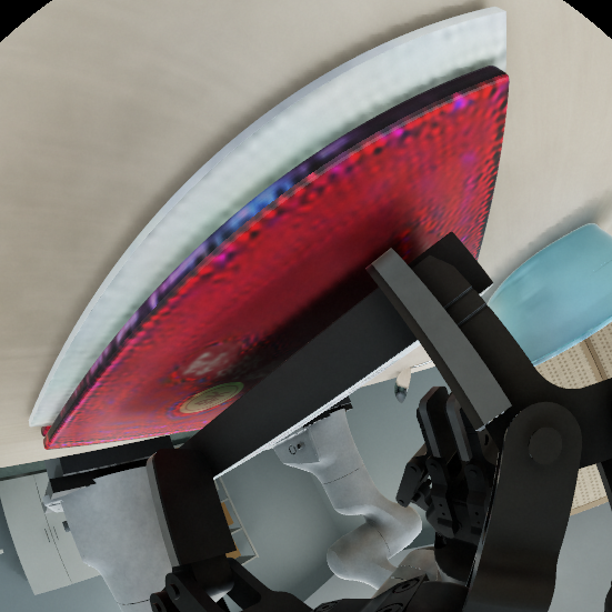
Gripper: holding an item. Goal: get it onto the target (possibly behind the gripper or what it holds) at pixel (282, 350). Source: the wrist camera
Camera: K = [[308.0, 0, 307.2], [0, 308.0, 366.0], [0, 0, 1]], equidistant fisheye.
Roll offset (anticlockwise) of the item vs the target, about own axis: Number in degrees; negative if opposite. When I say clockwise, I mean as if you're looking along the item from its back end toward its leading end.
3

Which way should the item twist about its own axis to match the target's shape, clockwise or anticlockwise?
Clockwise
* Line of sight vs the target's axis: 71 deg

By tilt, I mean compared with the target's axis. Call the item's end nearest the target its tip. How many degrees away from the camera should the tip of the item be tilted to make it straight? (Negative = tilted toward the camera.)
4°

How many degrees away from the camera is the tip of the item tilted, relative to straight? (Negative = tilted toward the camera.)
-4°
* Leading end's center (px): (312,371)

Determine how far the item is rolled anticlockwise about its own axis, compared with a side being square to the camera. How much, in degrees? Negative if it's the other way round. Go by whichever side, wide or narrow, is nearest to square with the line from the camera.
22
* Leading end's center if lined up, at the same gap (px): (296,380)
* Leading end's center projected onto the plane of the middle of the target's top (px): (298,341)
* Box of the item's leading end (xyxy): [149, 228, 454, 472]

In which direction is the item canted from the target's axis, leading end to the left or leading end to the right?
Left
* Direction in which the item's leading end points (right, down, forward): [-0.55, -0.82, 0.16]
